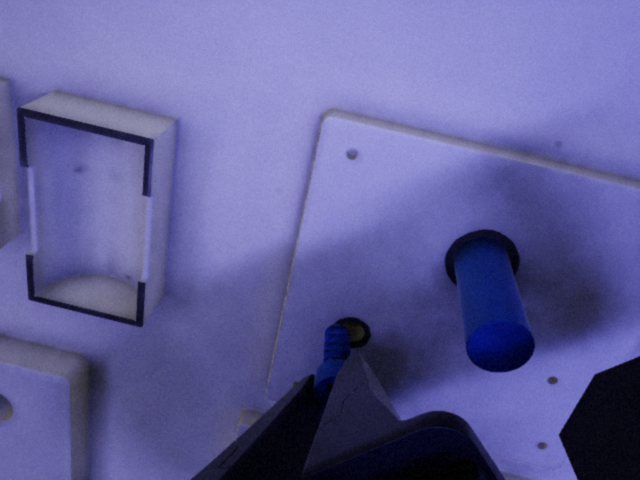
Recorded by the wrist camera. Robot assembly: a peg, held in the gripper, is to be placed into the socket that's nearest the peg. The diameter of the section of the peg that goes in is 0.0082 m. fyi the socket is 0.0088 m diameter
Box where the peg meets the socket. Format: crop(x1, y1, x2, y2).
crop(290, 310, 400, 420)
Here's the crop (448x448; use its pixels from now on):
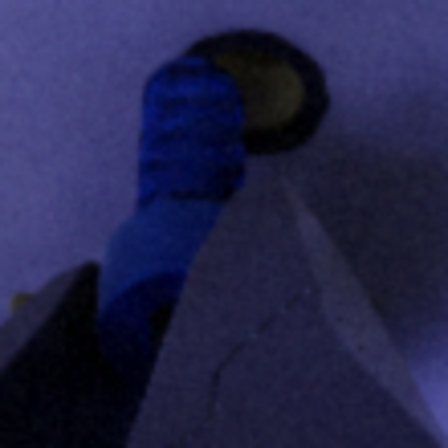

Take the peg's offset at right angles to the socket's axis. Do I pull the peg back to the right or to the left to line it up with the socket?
right

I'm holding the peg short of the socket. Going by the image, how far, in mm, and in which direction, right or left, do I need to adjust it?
5 mm, right

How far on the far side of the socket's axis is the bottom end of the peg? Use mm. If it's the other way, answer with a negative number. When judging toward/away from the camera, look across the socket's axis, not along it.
-1

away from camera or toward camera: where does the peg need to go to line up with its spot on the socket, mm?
away from camera, 1 mm

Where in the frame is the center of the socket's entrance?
[250, 92]

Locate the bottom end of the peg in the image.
[193, 99]

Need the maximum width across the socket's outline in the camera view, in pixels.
107 px

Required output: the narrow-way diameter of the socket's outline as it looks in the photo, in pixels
86 px

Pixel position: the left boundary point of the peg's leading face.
[142, 93]

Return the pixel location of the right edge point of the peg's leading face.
[244, 104]

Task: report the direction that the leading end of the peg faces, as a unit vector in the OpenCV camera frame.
[0.04, -0.46, 0.89]

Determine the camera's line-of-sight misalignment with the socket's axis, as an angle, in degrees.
37°

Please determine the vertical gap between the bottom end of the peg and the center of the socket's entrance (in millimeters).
3 mm

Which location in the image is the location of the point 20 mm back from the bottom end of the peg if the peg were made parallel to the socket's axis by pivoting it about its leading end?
[165, 265]

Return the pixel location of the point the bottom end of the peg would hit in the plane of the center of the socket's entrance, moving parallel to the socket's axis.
[197, 73]
